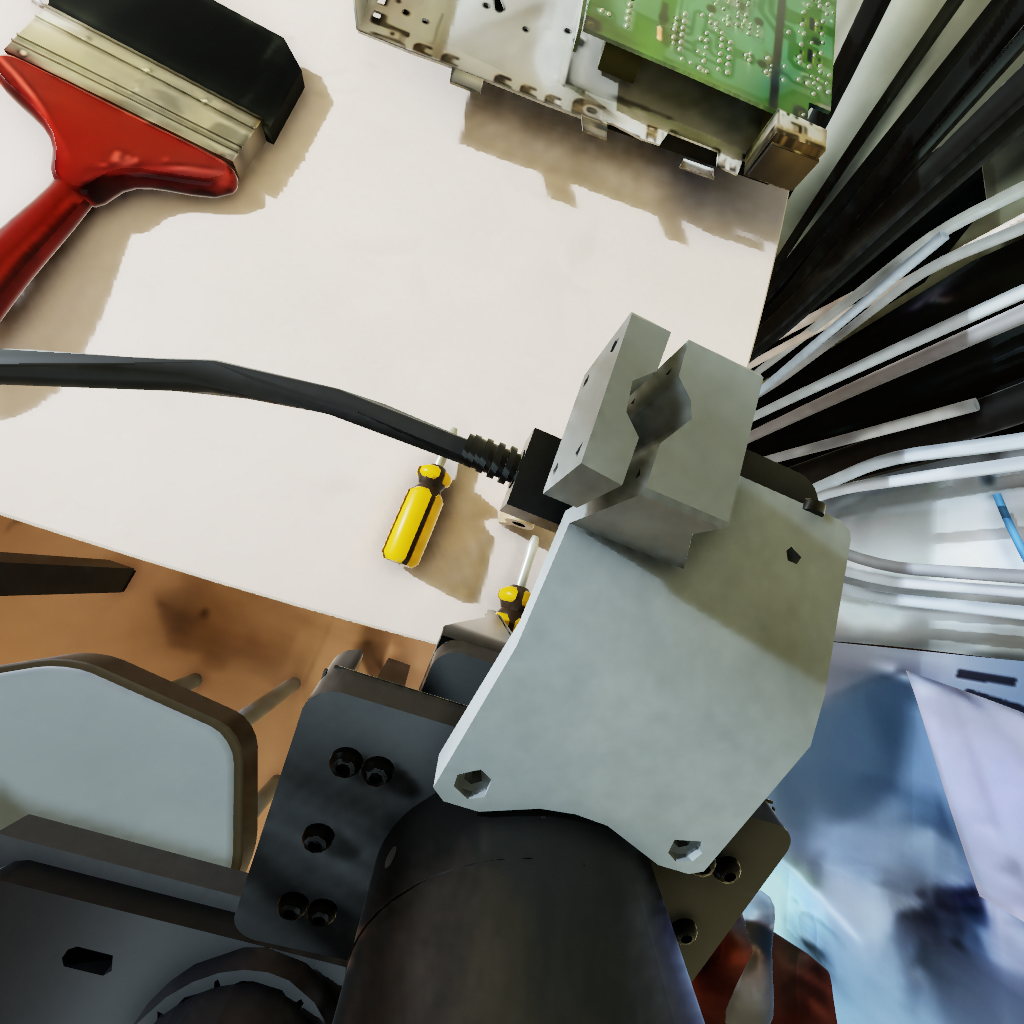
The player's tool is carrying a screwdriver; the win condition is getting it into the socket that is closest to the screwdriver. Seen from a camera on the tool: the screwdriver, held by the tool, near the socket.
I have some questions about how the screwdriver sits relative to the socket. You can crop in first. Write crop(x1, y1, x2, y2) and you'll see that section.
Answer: crop(490, 510, 590, 610)
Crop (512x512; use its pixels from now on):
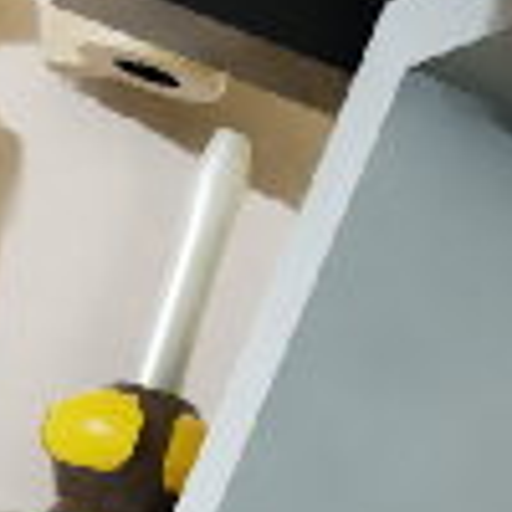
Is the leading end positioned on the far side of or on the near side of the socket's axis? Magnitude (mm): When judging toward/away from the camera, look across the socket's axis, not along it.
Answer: Hard to tell from this view: probably between 1.0 mm to the near side and 9.0 mm to the far side. I'd look again from closer, or from another side.
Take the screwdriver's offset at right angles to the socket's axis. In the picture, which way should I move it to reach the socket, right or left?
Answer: left
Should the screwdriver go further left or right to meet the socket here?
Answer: left
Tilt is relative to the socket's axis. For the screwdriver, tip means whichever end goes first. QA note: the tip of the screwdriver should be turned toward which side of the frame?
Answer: Right
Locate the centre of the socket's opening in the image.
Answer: (146, 73)
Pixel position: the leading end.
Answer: (232, 136)
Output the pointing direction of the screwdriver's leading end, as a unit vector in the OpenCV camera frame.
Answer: [0.29, -0.89, 0.34]
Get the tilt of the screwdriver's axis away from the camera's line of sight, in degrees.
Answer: 73
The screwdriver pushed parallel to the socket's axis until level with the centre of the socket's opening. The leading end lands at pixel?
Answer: (242, 110)
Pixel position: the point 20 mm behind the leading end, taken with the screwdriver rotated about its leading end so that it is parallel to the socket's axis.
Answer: (160, 345)
